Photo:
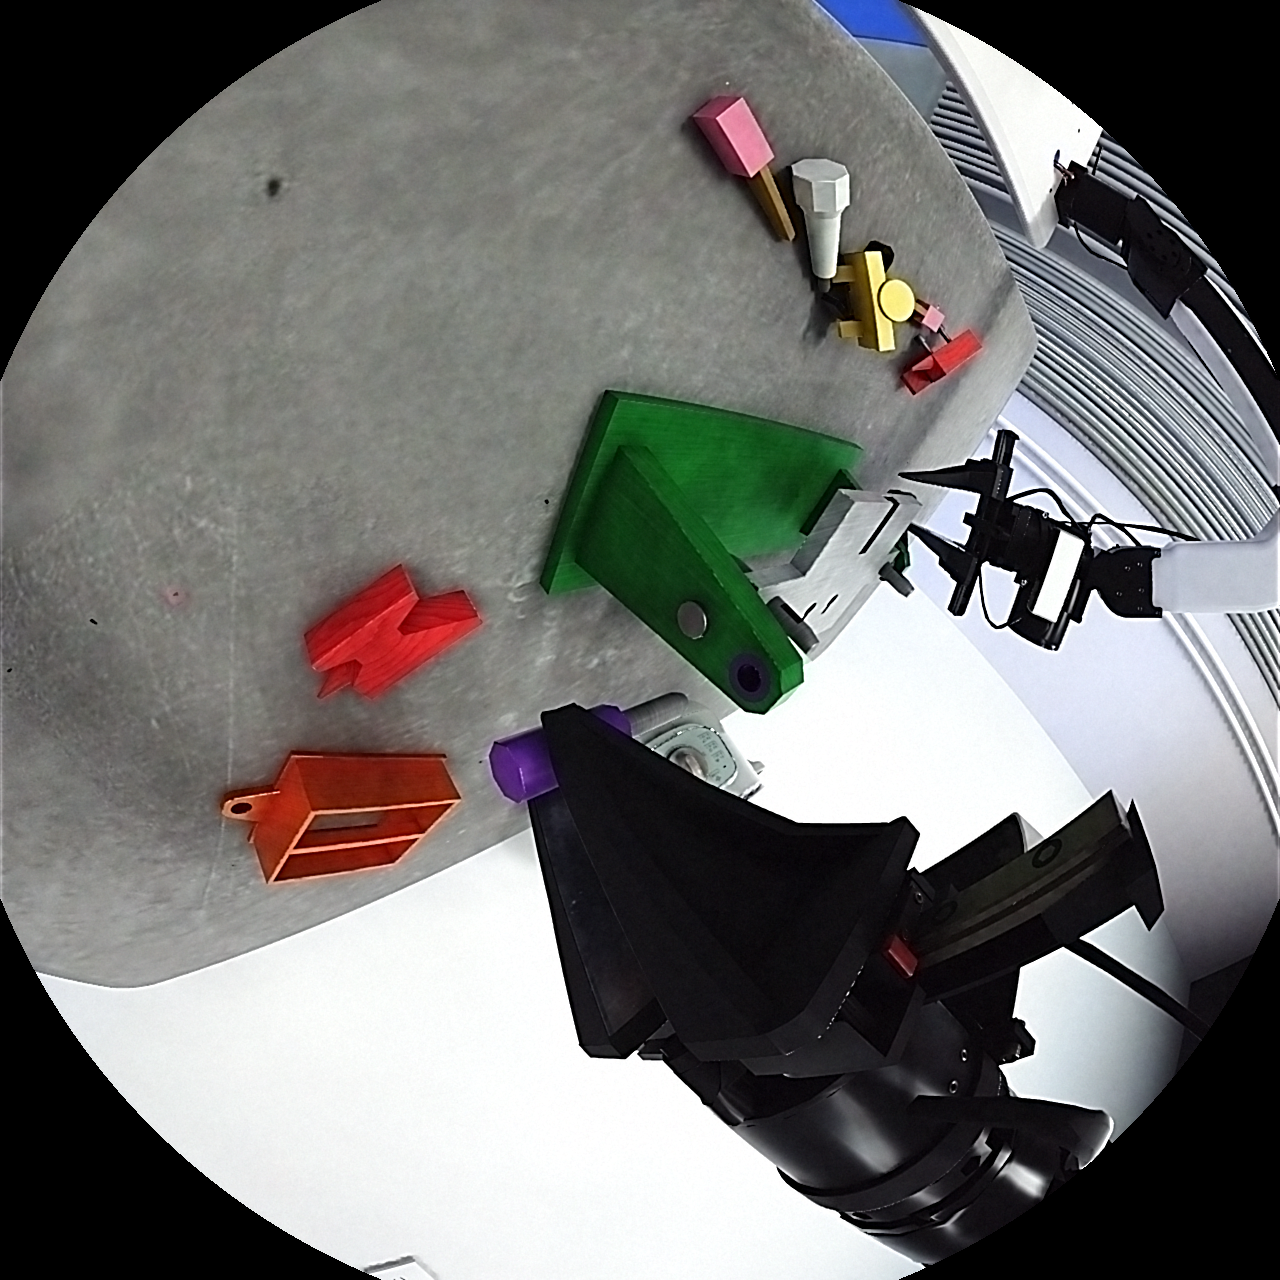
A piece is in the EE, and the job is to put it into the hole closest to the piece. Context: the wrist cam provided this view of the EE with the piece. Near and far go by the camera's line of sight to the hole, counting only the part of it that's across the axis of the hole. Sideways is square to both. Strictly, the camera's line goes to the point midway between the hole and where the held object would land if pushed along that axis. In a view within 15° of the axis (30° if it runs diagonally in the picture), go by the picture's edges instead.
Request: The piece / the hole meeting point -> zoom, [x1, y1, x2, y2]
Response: [590, 590, 800, 800]
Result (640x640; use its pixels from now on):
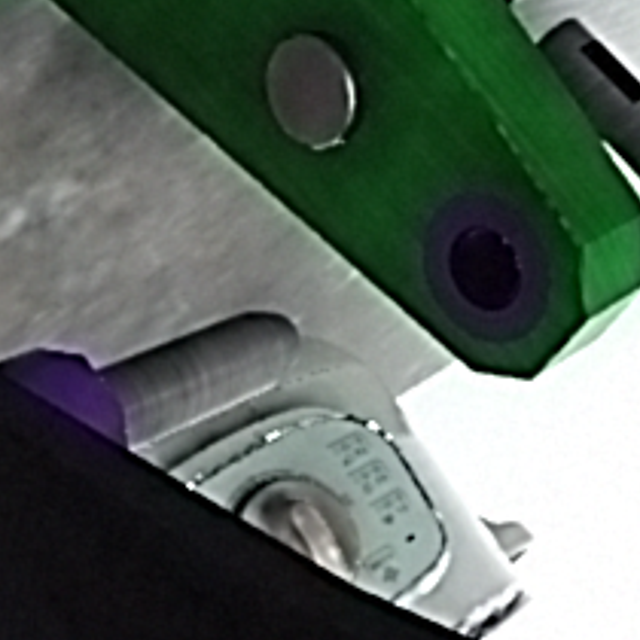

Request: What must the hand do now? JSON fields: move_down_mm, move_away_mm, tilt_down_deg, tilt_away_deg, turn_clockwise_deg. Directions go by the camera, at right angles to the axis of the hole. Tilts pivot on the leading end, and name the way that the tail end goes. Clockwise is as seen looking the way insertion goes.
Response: {"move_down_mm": 2.7, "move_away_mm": -1.7, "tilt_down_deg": 1, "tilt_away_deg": 7, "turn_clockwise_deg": 0}
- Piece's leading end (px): (279, 339)
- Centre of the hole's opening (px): (485, 268)
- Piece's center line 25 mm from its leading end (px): (105, 413)
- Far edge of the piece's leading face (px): (258, 350)
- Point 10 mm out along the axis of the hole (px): (432, 295)
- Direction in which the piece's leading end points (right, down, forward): [0.68, -0.17, 0.71]
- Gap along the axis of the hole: 31.4 mm
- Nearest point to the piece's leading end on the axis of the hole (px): (300, 359)
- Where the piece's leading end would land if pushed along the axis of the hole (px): (465, 252)
